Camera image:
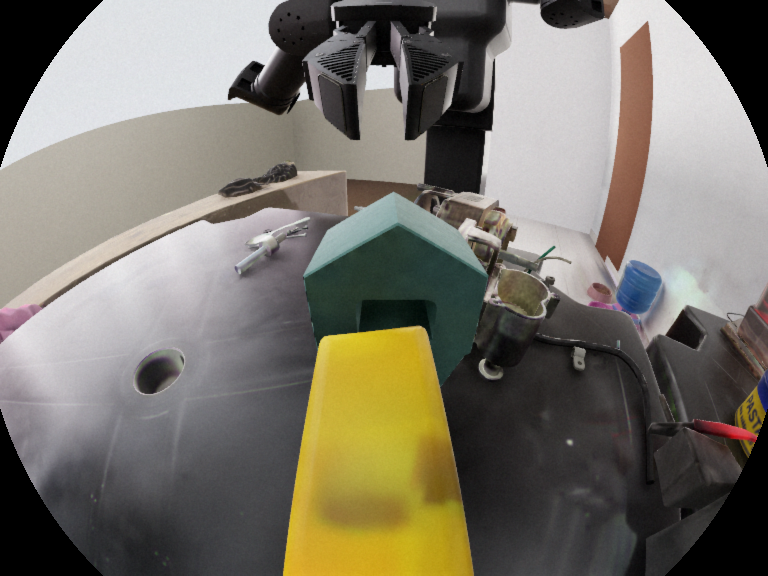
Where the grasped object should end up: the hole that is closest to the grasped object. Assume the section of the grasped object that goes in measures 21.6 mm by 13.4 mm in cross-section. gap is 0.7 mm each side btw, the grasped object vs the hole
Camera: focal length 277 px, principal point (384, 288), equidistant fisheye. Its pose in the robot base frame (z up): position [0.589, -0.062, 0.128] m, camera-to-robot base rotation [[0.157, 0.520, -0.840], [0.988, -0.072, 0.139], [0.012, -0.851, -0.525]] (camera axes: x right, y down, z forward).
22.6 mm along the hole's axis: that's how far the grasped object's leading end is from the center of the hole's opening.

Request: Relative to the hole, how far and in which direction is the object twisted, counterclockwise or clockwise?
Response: It's twisted 6.2° counterclockwise.

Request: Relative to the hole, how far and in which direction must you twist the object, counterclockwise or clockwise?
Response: Twist it 6.2° clockwise.

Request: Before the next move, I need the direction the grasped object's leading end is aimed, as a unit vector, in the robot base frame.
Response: [-0.99, 0.16, -0.01]

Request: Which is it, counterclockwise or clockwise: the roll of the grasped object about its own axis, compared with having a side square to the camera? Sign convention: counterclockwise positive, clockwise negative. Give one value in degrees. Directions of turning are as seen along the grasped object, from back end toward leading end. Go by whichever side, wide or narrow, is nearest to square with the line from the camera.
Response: 8.9

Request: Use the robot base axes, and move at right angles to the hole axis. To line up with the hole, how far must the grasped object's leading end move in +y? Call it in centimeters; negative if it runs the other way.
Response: 0.49

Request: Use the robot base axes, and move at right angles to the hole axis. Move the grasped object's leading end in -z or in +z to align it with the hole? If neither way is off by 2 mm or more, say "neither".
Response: -z

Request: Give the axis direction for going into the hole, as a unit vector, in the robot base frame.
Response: [-0.99, 0.16, 0.00]

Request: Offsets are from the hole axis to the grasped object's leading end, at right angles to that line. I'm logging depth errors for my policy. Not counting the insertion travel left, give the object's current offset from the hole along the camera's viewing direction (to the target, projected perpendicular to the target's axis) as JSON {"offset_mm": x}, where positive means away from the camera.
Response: {"offset_mm": -10.4}

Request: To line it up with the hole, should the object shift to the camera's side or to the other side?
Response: the other side
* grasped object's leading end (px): (376, 349)
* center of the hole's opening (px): (396, 320)
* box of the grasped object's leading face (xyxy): [320, 320, 427, 373]
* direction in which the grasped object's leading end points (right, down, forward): [0.00, -0.51, 0.86]
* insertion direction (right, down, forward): [0.00, -0.52, 0.85]
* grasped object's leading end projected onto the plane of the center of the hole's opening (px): (378, 290)
